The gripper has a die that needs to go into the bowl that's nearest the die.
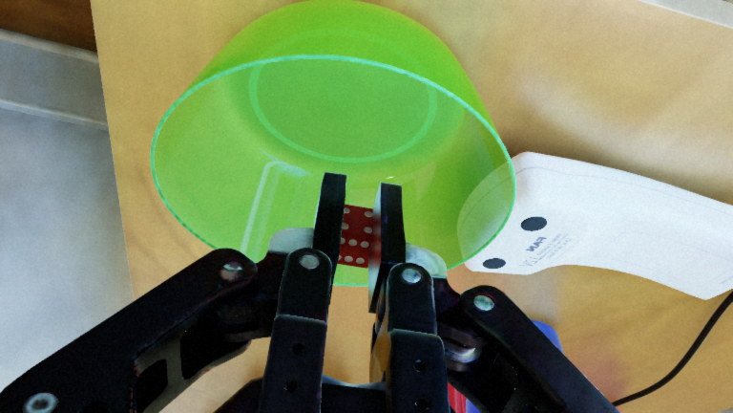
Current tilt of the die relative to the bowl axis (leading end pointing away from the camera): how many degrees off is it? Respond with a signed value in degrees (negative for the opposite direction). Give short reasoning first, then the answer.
Leading end at (352, 220)
10 mm back along its center line: (351, 241)
If it were straight, that would be at (350, 245)
The difference has a component of 3.8 px towards the camera
At about 1.61 px/mm, that's 3.8 / 1.61 = 2.4 mm
Its back end leans asin(2.4 / 10) = 14° that way, so its leading end points away from the camera
Answer: 14
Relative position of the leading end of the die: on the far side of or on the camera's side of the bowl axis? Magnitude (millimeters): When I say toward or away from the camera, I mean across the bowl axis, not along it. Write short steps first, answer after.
Leading end at (352, 220), bowl at (333, 199)
Gap along the axis ≈ 3.3 mm
Pushed straight in, it lands at (353, 212)
Its miss has a component of 10.9 px away from the camera
Scale that way ≈ 1.71 px/mm
Offset = 10.9 / 1.71 = 6.4 mm
Answer: Far side, 6.4 mm
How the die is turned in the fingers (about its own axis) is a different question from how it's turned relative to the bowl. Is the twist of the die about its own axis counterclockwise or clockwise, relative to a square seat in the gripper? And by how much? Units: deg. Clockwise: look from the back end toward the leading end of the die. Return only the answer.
Clockwise, 2°
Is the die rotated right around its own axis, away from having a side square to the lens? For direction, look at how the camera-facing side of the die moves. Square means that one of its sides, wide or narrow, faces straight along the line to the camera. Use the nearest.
Yes
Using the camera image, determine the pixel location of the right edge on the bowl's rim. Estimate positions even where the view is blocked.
(508, 217)
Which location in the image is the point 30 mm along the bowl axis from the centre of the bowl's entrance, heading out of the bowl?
(324, 279)
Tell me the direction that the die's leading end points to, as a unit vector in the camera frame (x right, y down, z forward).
[0.02, -0.65, 0.76]
